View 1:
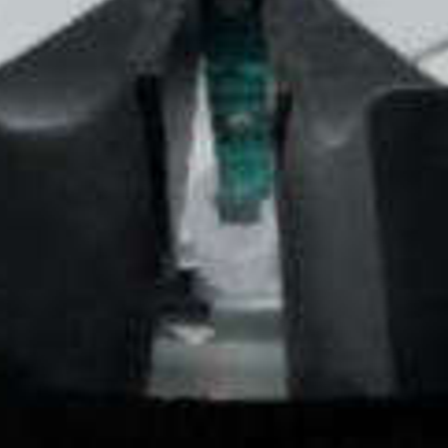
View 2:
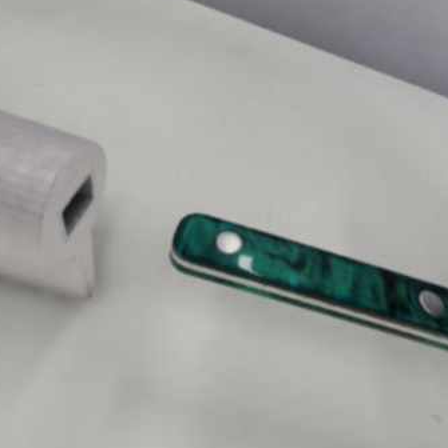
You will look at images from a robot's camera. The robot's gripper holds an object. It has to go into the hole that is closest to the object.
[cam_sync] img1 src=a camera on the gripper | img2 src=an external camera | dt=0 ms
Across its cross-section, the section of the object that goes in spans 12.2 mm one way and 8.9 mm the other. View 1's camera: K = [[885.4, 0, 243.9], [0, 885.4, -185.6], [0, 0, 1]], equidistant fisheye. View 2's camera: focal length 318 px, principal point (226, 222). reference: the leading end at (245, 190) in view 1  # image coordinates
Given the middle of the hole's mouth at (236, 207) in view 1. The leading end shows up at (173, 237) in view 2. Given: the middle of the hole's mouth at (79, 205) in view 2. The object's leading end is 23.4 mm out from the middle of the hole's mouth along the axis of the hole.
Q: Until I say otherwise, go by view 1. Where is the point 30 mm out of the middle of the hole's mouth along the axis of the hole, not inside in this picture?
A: (230, 168)

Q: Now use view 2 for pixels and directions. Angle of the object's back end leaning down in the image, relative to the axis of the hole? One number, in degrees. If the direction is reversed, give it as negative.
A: -1

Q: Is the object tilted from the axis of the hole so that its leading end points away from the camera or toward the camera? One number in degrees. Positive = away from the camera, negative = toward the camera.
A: 2

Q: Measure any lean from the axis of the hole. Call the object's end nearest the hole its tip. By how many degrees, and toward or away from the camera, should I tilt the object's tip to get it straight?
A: 2 degrees, toward the camera.

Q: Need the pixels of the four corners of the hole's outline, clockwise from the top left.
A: (90, 172), (93, 199), (67, 238), (61, 212)

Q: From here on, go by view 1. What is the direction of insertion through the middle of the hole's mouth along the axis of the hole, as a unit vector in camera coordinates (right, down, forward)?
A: [0.04, 0.71, 0.70]

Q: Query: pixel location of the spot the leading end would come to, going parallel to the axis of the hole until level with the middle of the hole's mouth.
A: (248, 218)

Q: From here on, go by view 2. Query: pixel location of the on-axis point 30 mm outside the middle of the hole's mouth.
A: (202, 244)

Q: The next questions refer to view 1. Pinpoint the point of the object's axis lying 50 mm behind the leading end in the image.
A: (239, 115)

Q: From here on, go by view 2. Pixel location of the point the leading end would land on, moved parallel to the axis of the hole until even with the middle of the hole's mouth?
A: (70, 204)

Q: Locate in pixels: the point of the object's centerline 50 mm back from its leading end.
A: (384, 301)

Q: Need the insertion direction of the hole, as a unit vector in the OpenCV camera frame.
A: [-0.95, -0.31, -0.07]

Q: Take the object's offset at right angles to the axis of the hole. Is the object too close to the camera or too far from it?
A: Too close

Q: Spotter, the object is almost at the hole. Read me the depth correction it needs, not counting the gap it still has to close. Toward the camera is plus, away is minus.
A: -5.0 mm

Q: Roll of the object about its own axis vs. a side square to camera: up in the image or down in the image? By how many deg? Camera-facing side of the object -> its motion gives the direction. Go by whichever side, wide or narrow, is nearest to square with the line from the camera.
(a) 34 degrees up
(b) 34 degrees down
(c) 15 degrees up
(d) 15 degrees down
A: a
